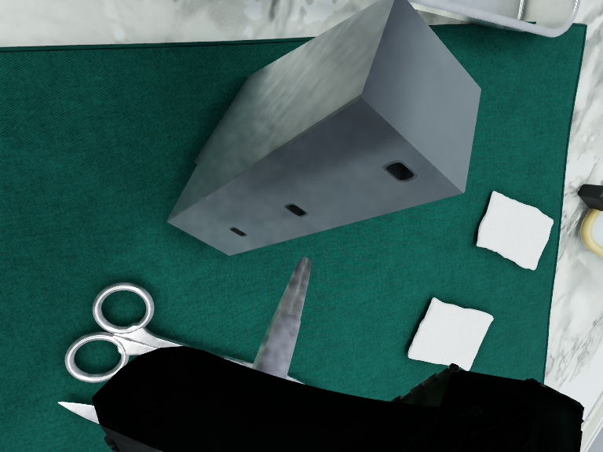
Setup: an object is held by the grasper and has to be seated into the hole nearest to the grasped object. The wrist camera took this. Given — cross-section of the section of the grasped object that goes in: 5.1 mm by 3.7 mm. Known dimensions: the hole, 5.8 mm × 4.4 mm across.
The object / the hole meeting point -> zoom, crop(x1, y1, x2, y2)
crop(220, 160, 410, 350)
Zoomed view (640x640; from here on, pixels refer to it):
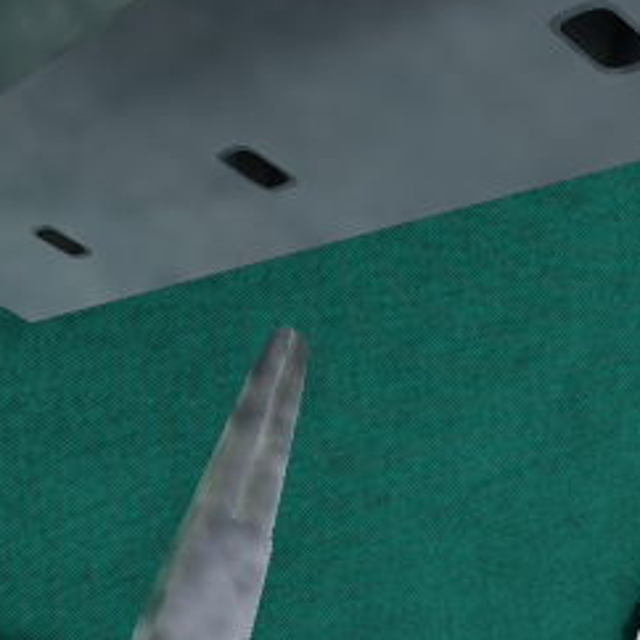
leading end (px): (291, 332)
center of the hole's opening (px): (257, 169)
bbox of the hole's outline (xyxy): [224, 150, 289, 187]
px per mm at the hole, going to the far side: 4.9
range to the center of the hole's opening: 11.4 cm
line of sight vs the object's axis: 49°
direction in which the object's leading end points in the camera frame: [0.25, -0.65, 0.71]
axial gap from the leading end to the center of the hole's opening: 1.6 cm
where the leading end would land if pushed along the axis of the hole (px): (347, 171)
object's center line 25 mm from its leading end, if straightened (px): (186, 635)
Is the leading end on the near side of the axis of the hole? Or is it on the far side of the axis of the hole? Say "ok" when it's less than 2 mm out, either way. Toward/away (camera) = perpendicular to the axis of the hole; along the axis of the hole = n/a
near side
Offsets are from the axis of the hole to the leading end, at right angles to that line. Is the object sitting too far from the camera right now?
No
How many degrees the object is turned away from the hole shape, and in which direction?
16° counterclockwise
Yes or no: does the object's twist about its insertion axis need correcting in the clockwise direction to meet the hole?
Yes
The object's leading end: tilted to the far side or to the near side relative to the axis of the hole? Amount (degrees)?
far side, 21°
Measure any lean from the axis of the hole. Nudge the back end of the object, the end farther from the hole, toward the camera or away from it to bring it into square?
Away from it
